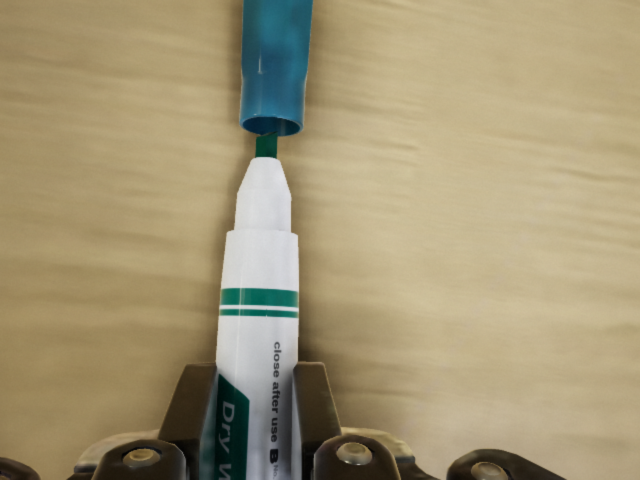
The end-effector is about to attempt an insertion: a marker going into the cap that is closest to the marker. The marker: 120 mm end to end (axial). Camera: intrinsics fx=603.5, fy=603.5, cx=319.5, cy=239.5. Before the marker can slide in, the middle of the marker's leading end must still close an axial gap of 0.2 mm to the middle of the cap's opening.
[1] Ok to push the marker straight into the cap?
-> Yes. It's lined up and straight, so push it straight in.
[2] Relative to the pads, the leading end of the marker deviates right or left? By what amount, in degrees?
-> Right, 2°
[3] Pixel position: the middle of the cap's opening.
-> (271, 126)
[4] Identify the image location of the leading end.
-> (269, 130)
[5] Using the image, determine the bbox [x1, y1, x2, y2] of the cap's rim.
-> [242, 116, 299, 136]
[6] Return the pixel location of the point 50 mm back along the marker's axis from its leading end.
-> (259, 351)
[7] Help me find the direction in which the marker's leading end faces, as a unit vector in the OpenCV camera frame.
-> [0.03, -0.99, 0.15]
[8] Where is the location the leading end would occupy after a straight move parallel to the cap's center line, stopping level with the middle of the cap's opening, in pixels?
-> (269, 129)
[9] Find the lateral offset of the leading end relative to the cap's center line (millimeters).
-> 2 mm
